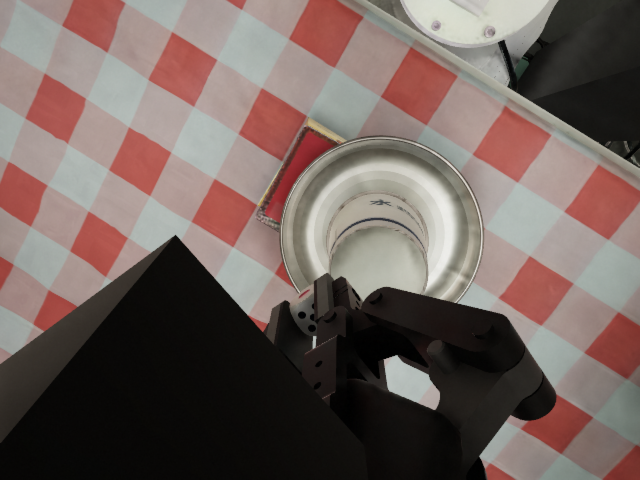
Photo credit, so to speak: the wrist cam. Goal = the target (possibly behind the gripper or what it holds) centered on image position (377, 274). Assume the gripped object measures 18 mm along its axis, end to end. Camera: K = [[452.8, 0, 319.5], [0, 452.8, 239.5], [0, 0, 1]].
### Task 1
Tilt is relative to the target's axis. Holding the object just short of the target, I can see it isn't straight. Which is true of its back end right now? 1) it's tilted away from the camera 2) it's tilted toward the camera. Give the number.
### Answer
1
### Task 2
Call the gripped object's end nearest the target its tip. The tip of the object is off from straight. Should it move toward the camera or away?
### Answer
away
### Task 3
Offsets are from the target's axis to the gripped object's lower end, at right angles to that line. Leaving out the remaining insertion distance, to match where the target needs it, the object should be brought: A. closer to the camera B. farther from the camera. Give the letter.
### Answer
A
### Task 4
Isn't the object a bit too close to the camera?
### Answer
No
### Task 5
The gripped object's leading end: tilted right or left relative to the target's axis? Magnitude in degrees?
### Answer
3° left
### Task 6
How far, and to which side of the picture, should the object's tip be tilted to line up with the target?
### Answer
3° to the right
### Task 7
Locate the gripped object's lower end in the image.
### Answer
(317,301)
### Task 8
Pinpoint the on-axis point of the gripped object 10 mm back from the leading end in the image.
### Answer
(315,310)
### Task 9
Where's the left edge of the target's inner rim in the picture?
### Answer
(330,265)
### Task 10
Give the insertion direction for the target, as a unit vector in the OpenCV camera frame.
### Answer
[0.12, -0.19, 0.97]
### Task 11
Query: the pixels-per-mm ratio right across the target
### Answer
1.9
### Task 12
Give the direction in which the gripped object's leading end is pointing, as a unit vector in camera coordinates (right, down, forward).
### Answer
[0.08, -0.26, 0.96]
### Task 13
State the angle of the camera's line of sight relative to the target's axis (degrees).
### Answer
16
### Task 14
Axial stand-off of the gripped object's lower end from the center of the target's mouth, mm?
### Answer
30.9 mm
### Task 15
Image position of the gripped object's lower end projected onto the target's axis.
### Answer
(377,292)
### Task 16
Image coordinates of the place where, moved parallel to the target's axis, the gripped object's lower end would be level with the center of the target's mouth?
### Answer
(324,282)
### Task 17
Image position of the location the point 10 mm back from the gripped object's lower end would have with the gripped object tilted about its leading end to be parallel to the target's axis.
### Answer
(314,308)
